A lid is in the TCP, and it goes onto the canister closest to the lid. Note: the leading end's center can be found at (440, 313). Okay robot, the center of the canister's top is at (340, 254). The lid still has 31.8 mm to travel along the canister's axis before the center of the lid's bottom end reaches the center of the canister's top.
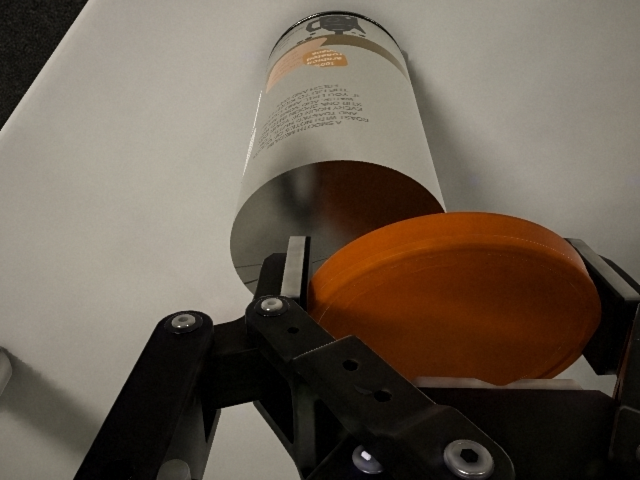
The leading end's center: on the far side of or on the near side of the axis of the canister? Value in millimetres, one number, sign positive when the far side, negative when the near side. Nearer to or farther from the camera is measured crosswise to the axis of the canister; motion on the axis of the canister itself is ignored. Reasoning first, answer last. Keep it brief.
Leading end at (440, 313), canister at (340, 254)
Gap along the axis ≈ 31.8 mm
Pushed straight on, it lands at (424, 237)
Its miss has a component of 7.1 px to the near side
Scale that way ≈ 2.3 px/mm
Offset = 7.1 / 2.3 = 3.1 mm
Final answer: -3.1
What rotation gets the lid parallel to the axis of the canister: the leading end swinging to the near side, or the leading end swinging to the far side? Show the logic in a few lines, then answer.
Leading end at (440, 313)
10 mm back along its center line: (446, 344)
If it were straight, that would be at (446, 342)
The difference has a component of 2.0 px to the far side
At about 2.39 px/mm, that's 2.0 / 2.39 = 0.8 mm
Its back end leans asin(0.8 / 10) = 5° that way, so its leading end points to the near side
Final answer: Far side
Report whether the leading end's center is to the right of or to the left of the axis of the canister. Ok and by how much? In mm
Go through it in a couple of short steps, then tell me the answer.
Leading end at (440, 313), canister at (340, 254)
Gap along the axis ≈ 31.8 mm
Pushed straight on, it lands at (424, 237)
Its miss has a component of 84.8 px right
Scale that way ≈ 3.11 px/mm
Offset = 84.8 / 3.11 = 27.3 mm
Final answer: Right, 27.3 mm
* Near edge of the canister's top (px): (323, 160)
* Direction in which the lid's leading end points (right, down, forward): [0.00, -0.72, 0.70]
